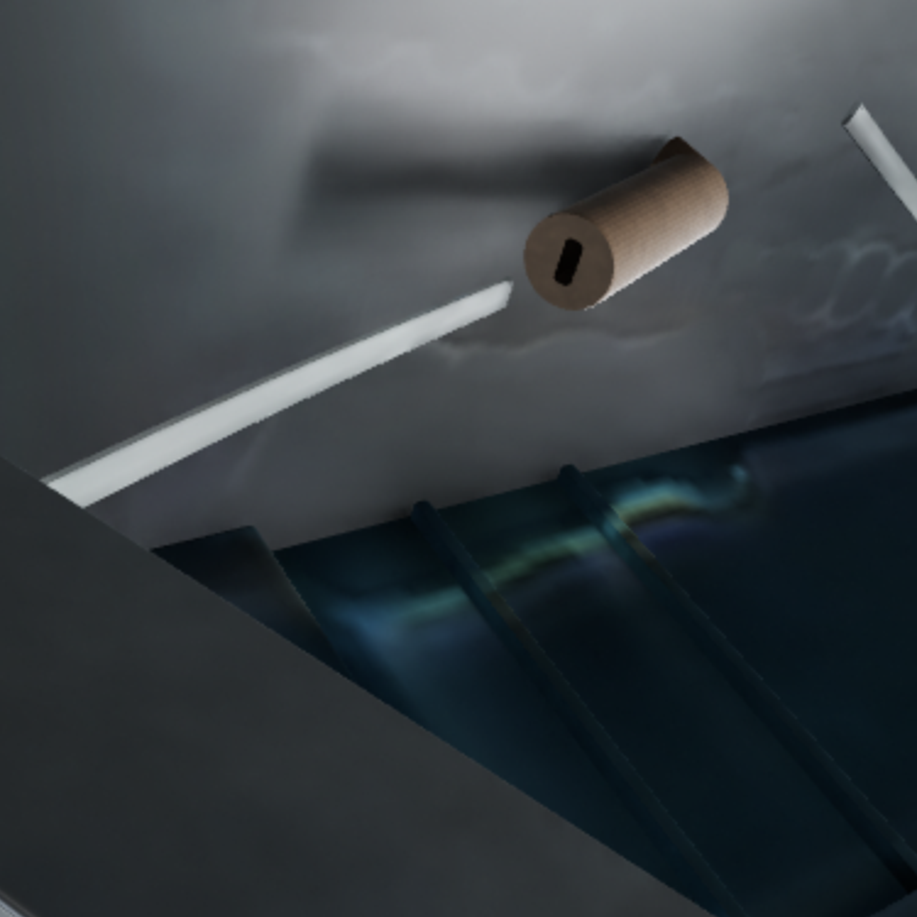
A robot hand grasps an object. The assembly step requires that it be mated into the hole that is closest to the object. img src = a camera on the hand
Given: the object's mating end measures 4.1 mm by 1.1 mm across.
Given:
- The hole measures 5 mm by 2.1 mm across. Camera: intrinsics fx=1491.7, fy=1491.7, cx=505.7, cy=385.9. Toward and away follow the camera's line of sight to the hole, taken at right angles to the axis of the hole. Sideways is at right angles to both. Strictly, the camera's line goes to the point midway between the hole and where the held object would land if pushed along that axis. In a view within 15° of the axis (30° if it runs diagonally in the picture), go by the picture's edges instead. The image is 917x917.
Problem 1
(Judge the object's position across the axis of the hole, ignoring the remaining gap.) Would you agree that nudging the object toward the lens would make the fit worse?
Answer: No
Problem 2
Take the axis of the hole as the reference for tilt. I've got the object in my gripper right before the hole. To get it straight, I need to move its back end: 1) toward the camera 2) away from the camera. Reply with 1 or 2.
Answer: 2
